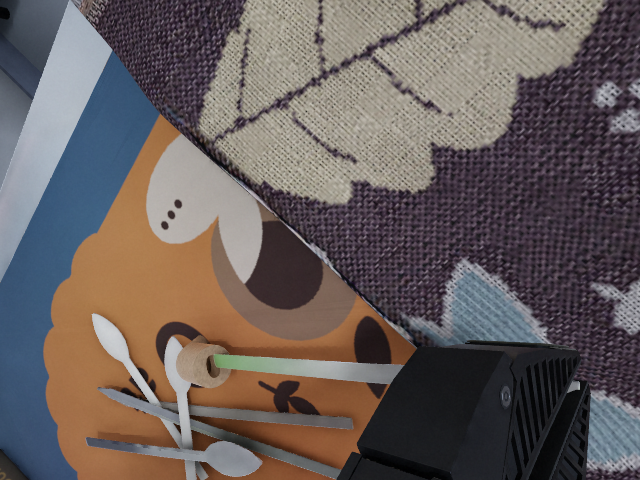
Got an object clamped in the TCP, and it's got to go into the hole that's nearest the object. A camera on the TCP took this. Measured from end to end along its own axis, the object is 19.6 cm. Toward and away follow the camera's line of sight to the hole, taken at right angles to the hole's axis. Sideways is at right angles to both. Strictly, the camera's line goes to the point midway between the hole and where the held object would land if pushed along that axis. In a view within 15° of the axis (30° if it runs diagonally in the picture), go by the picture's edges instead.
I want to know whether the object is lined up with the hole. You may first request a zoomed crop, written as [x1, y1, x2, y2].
[180, 310, 280, 410]
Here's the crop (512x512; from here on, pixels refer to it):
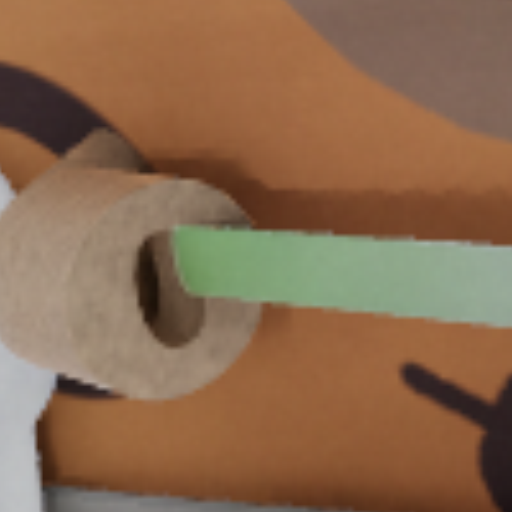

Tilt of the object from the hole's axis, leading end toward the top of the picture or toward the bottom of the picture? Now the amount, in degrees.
Down, 4°

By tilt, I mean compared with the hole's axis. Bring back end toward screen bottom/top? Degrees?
Toward screen bottom, 4°

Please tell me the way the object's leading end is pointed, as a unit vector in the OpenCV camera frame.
[-0.73, 0.15, 0.67]

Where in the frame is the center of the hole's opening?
(169, 289)

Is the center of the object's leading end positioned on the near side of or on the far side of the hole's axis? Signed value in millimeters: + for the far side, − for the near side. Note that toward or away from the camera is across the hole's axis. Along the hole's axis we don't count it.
-2.2

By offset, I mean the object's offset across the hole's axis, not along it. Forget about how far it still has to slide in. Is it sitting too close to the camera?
Yes

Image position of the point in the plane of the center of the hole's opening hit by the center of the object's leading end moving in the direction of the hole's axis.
(161, 255)

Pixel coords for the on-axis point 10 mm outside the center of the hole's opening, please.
(202, 296)

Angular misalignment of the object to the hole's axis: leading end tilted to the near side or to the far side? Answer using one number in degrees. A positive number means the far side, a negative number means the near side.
-10

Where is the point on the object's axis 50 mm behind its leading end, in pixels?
(452, 278)

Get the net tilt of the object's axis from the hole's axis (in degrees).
10°
